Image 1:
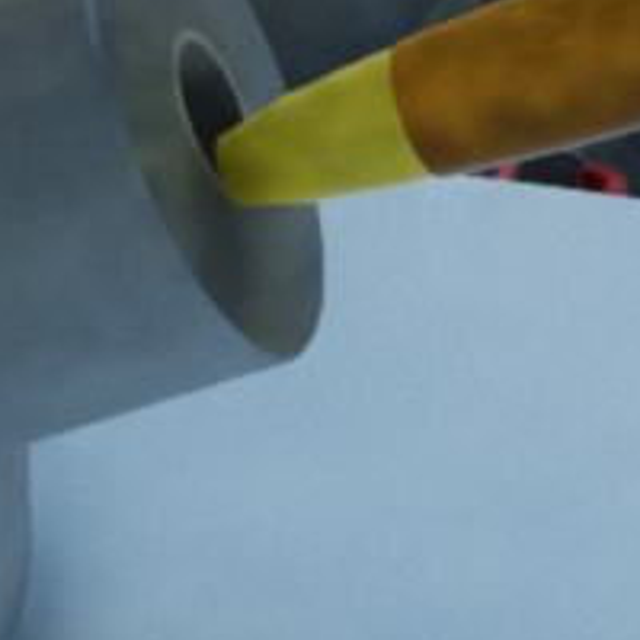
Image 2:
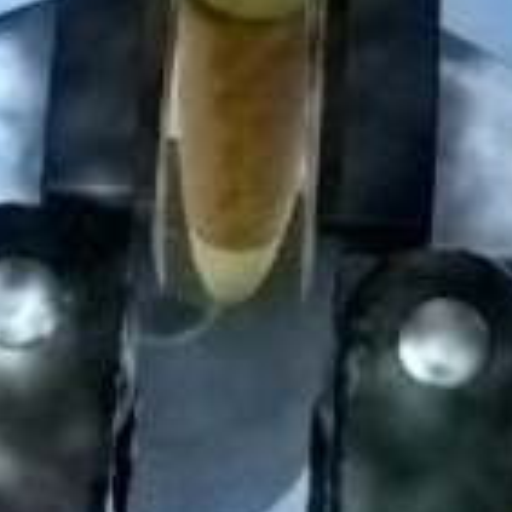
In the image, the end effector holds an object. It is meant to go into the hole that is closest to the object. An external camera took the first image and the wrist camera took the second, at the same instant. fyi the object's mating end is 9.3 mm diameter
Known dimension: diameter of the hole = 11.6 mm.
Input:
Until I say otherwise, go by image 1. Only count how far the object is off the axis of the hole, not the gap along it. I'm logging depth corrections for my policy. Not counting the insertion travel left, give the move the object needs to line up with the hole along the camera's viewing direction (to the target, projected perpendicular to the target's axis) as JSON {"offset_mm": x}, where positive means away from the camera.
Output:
{"offset_mm": 6}

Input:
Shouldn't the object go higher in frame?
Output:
Yes

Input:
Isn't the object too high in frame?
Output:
No
